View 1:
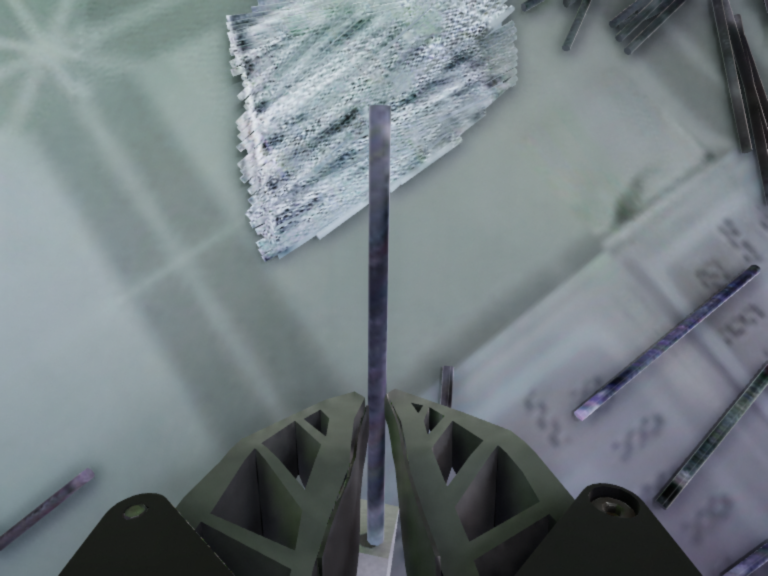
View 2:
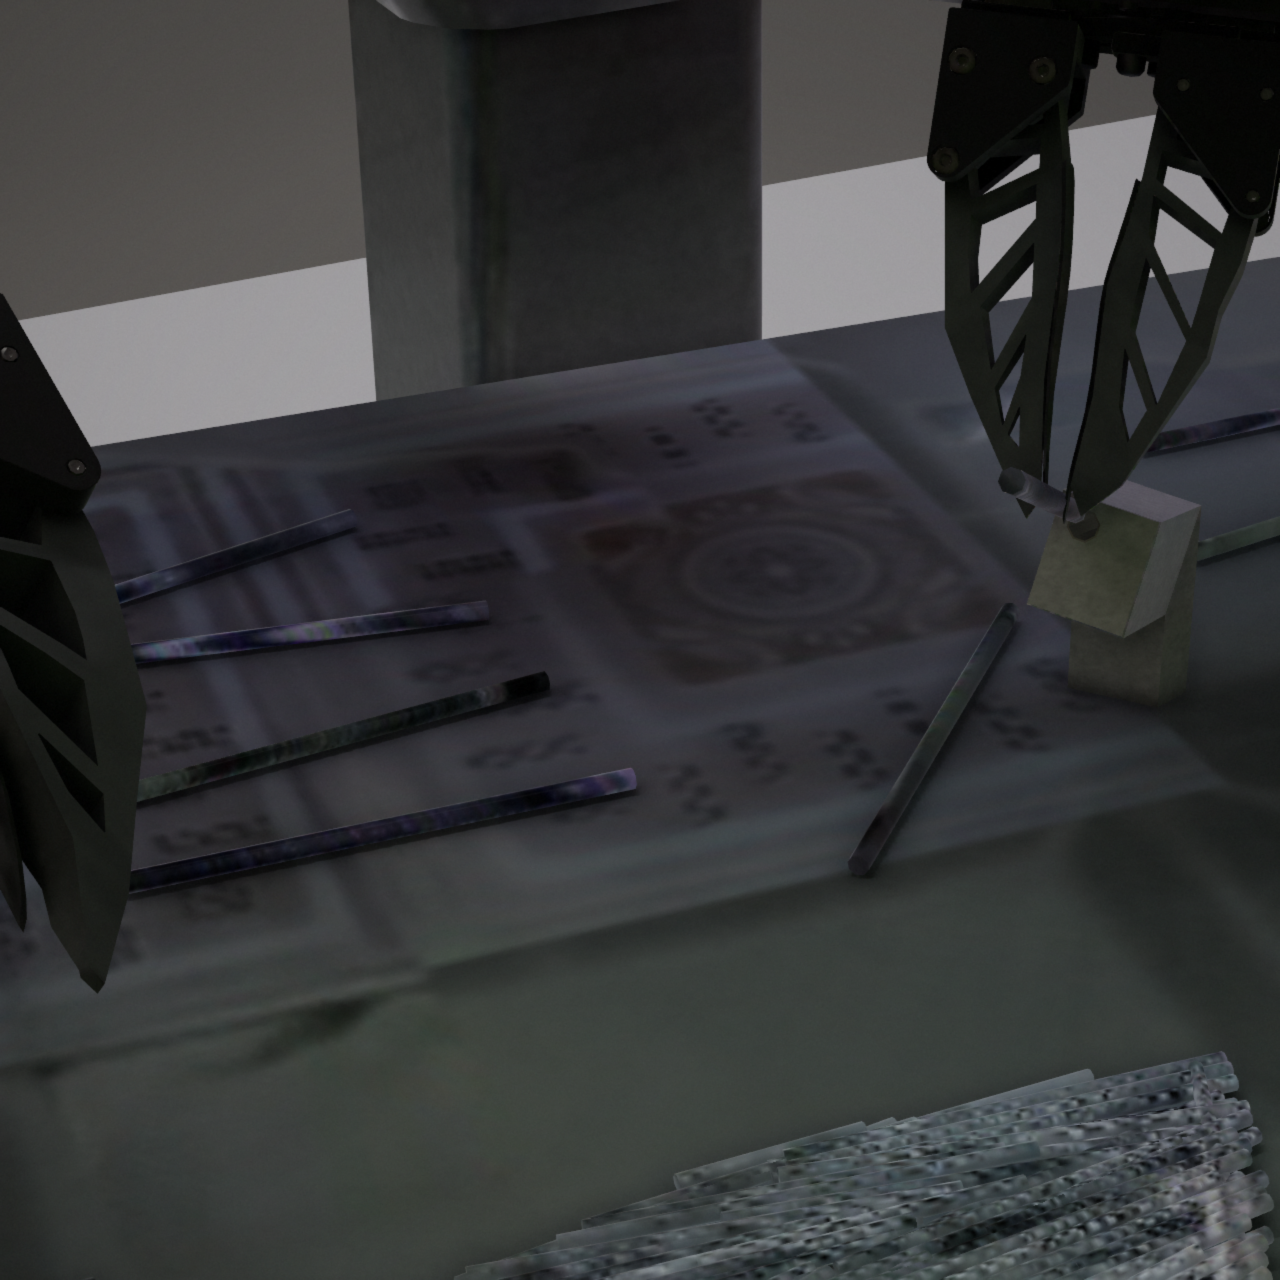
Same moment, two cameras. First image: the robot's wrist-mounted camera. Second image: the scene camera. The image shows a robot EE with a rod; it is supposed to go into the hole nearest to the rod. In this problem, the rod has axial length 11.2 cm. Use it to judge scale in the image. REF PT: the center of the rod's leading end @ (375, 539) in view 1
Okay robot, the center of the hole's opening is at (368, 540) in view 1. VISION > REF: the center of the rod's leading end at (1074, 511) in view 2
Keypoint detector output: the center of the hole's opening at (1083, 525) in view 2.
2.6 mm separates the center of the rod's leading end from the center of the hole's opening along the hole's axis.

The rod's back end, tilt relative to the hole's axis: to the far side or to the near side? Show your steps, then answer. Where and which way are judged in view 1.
If it were straight, the rod would be seen about 55° from end-on
It's seen about 46° from end-on
Its back end leans 55 - 46 = 9° to the near side, so its leading end points to the far side
=> Near side
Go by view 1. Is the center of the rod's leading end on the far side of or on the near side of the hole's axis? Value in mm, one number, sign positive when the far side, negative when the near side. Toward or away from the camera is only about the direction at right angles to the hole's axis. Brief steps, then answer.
View 1: leading end at (375, 539), hole at (368, 540)
View 2: leading end at (1074, 511), hole at (1083, 525)
Let g be the gap along the axis, d the offset away from view 1's camera, and s the offset to the right in view 1
s ≈ 1.9 mm
In view 1 it looks 0.6 mm out along the axis: 0.82 g + 0.57 d = 0.6
In view 2 it looks -3.3 mm across the axis (down is positive): 0.82 d - 0.57 s = -3.3
Solving: g = 2.6 mm, d = -2.7 mm
=> -2.7
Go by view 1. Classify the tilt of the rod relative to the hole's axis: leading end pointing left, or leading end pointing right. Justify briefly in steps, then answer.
Leading end at (375, 539)
50 mm back along its center line: (377, 374)
If it were straight, that would be at (398, 364)
The difference has a component of 19.5 px left
At about 3.92 px/mm, that's 19.5 / 3.92 = 5.0 mm
Its back end leans asin(5.0 / 50) = 6° that way, so its leading end points right
=> Right
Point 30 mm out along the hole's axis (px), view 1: (381, 440)
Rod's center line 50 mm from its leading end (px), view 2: (1049, 499)
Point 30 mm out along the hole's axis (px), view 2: (1049, 538)
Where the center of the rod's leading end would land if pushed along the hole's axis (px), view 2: (1077, 510)
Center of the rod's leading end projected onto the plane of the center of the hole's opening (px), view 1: (374, 547)
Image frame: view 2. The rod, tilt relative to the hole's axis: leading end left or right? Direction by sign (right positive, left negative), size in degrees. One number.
-7
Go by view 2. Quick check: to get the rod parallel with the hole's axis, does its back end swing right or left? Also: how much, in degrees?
Left, 7 deg
